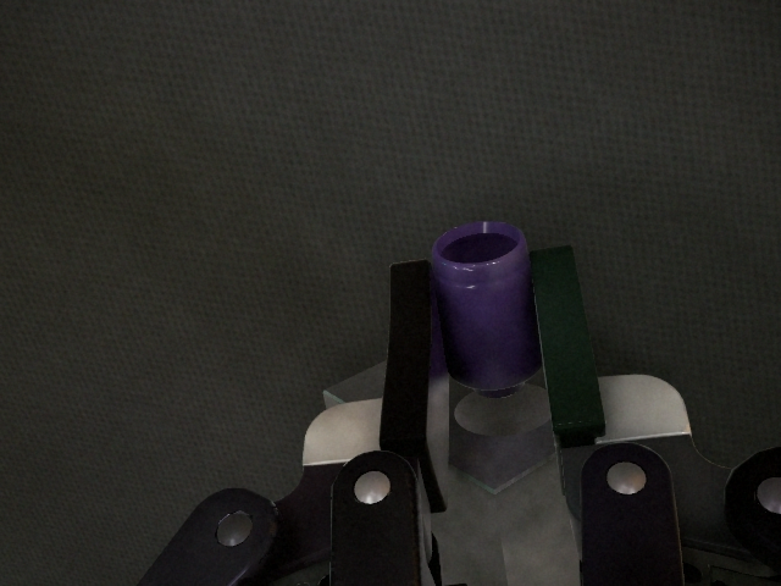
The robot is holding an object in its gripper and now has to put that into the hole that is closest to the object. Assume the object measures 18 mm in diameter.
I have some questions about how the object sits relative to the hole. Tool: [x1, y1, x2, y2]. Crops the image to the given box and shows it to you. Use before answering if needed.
[290, 180, 600, 490]
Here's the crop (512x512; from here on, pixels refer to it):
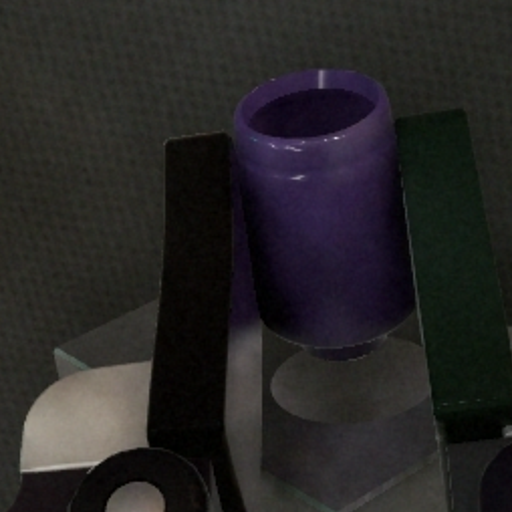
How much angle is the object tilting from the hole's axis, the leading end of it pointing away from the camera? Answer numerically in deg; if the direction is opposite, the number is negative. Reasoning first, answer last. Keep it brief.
Leading end at (343, 336)
20 mm back along its center line: (321, 184)
If it were straight, that would be at (320, 170)
The difference has a component of 11.2 px toward the camera
At about 3.66 px/mm, that's 11.2 / 3.66 = 3.1 mm
Its rear end leans asin(3.1 / 20) = 9° that way, so its leading end points away from the camera
So: 9
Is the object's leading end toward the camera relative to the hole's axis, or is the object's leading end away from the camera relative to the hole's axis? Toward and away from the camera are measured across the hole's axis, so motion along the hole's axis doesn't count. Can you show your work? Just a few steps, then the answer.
Leading end at (343, 336), hole at (354, 377)
Gap along the axis ≈ 3.7 mm
Pushed straight in, it lands at (347, 365)
Its miss has a component of 12.8 px away from the camera
Scale that way ≈ 4.58 px/mm
Offset = 12.8 / 4.58 = 2.8 mm
So: Away
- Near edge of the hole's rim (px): (361, 422)
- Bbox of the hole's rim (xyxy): [270, 335, 440, 423]
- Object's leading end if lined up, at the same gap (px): (350, 348)
